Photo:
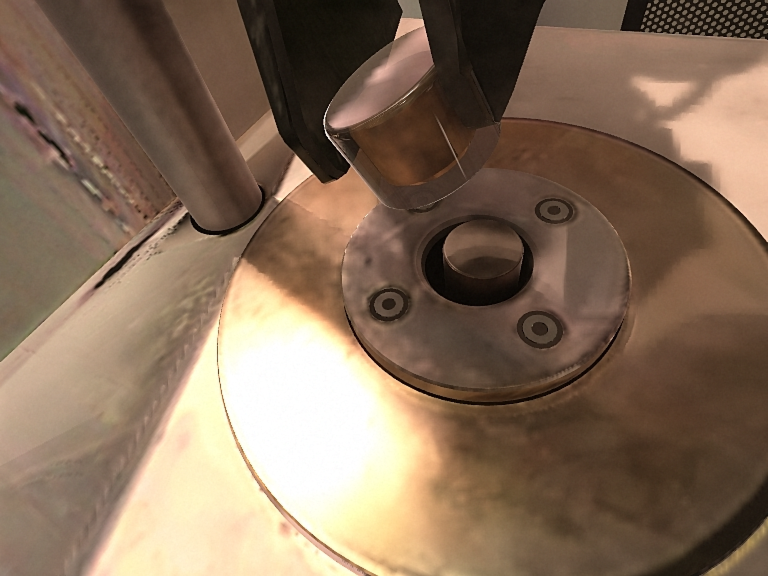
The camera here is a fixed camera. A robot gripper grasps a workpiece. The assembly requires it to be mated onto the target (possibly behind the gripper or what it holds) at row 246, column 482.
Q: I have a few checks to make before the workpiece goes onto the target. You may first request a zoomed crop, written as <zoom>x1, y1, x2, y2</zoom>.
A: <zoom>230, 0, 650, 420</zoom>
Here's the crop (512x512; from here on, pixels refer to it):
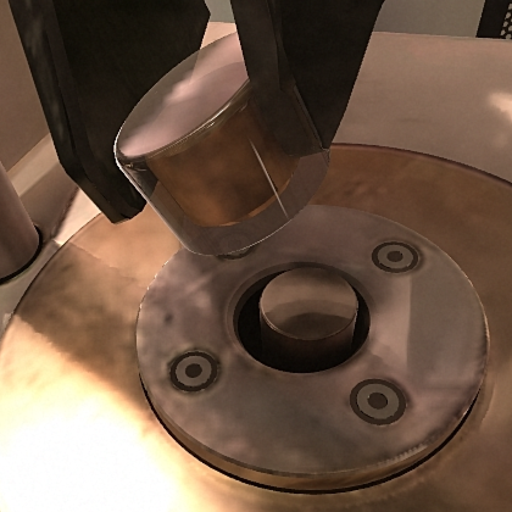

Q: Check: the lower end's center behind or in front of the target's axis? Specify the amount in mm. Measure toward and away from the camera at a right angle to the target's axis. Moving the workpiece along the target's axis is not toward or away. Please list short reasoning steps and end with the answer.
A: Lower end at (250, 193), target at (307, 300)
Gap along the axis ≈ 28.0 mm
Pushed straight on, it lands at (258, 315)
Its miss has a component of 13.7 px toward the viewer
Scale that way ≈ 4.03 px/mm
Offset = 13.7 / 4.03 = 3.4 mm
Answer: In front, 3.4 mm

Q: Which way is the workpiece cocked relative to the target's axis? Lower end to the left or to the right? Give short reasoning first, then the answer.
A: Lower end at (250, 193)
10 mm back along its center line: (214, 137)
If it were straight, that would be at (246, 129)
The difference has a component of 32.0 px to the left
At about 7.61 px/mm, that's 32.0 / 7.61 = 4.2 mm
Its upper end leans asin(4.2 / 10) = 25° that way, so its lower end points to the right
Answer: Right

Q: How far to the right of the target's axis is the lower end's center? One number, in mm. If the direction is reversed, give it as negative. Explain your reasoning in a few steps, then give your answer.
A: Lower end at (250, 193), target at (307, 300)
Gap along the axis ≈ 28.0 mm
Pushed straight on, it lands at (258, 315)
Its miss has a component of 49.4 px to the left
Scale that way ≈ 5.35 px/mm
Offset = 49.4 / 5.35 = 9.2 mm
Answer: -9.2

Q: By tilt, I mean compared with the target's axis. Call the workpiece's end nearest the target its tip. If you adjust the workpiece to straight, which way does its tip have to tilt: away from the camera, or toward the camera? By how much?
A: Away from the camera, 2 degrees

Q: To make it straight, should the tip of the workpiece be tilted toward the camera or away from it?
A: The tip should be tilted 2° away from the camera.
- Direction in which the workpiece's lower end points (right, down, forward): [0.55, 0.54, 0.63]
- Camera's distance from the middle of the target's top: 10.0 cm
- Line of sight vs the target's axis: 41 degrees
